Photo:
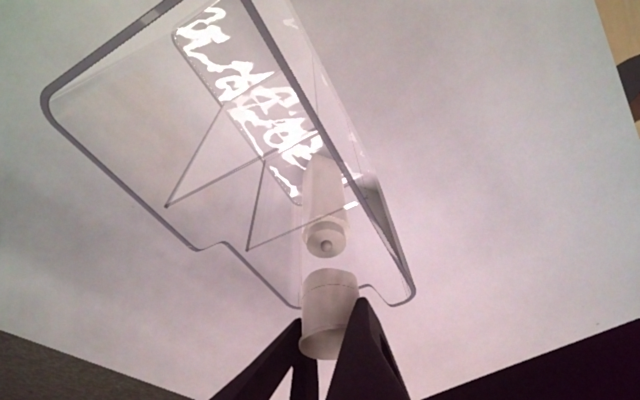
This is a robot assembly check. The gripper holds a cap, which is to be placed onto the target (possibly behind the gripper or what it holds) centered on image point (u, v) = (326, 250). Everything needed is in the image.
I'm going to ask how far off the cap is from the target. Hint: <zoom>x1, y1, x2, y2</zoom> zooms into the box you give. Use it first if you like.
<zoom>270, 210, 410, 350</zoom>
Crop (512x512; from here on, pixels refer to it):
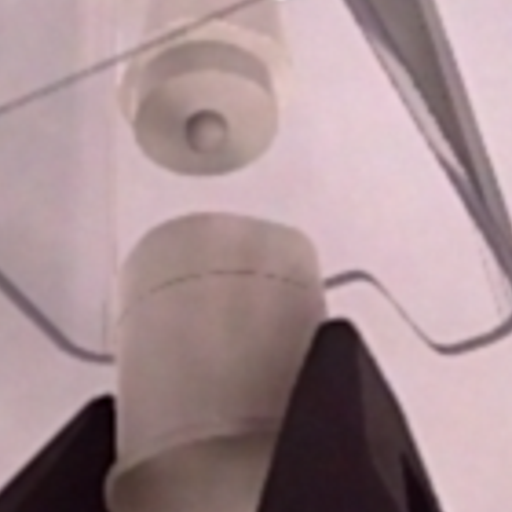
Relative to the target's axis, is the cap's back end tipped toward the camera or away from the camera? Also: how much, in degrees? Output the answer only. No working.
Away, 6°
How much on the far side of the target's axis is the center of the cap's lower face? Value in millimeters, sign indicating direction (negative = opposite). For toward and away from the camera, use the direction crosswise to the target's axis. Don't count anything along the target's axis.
2.8
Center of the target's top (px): (207, 146)
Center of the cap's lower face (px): (216, 272)
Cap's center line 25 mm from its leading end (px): (237, 484)
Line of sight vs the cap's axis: 57°
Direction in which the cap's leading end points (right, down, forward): [-0.06, -0.67, 0.74]
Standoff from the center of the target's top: 17.8 mm
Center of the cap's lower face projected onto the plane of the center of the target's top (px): (208, 162)
